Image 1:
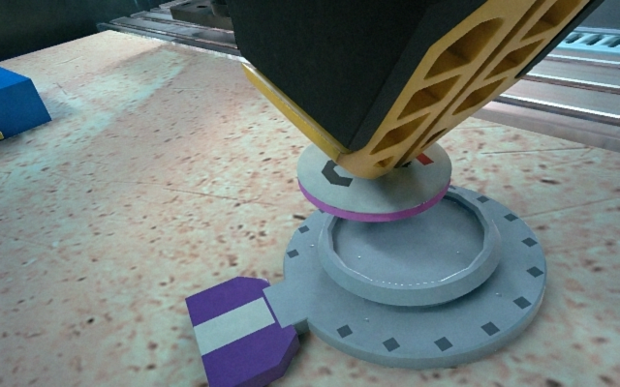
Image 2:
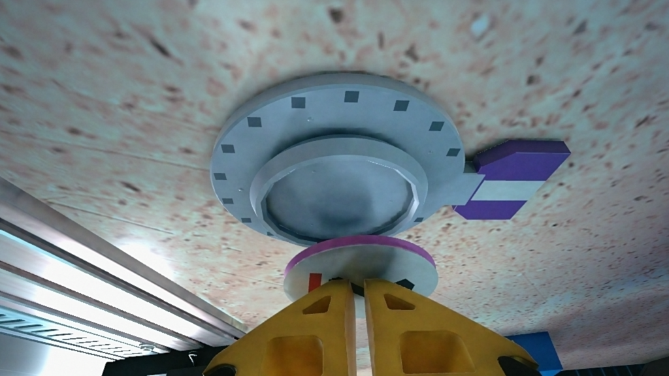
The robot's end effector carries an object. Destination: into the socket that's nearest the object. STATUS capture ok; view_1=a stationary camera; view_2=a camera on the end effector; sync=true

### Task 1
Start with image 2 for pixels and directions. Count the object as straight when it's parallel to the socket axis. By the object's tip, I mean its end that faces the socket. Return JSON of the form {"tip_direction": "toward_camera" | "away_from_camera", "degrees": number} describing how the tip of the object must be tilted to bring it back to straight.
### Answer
{"tip_direction": "toward_camera", "degrees": 6}
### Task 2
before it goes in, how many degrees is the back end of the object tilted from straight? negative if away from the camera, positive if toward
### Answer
+6°
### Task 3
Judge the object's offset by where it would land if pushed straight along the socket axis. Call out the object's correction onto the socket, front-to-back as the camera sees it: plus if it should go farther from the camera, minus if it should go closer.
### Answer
-7.7 mm
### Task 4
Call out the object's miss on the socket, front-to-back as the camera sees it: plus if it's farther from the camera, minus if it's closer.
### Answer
+7.7 mm
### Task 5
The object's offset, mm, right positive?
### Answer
3.7 mm
